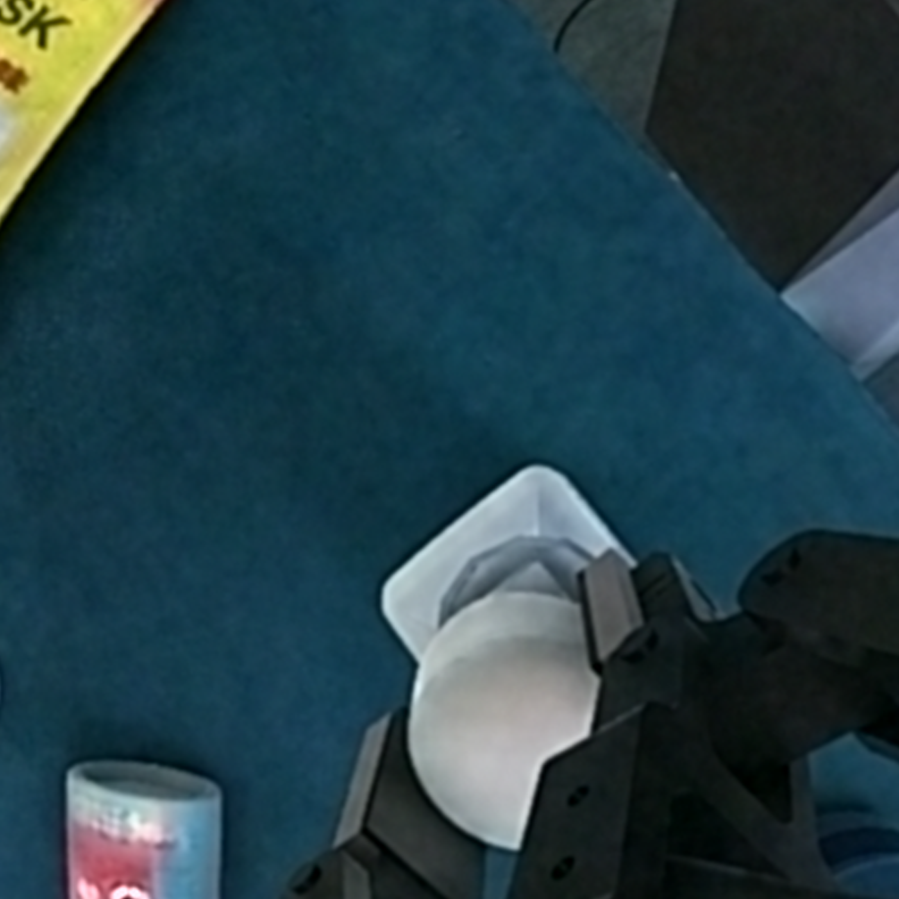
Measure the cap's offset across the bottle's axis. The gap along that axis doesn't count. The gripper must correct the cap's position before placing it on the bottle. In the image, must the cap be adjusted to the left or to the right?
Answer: To the right
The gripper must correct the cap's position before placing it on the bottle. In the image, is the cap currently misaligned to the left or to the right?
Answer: To the left
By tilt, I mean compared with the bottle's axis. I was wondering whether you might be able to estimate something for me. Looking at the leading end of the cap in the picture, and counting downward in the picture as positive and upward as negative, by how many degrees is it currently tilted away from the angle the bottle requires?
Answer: -19°
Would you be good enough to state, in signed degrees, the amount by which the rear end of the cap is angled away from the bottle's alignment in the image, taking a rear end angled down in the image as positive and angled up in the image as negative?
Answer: +19°
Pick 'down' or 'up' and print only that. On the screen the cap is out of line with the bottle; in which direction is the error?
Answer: down
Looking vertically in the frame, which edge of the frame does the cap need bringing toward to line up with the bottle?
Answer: The top edge
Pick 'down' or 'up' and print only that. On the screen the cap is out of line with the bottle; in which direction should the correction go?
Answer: up
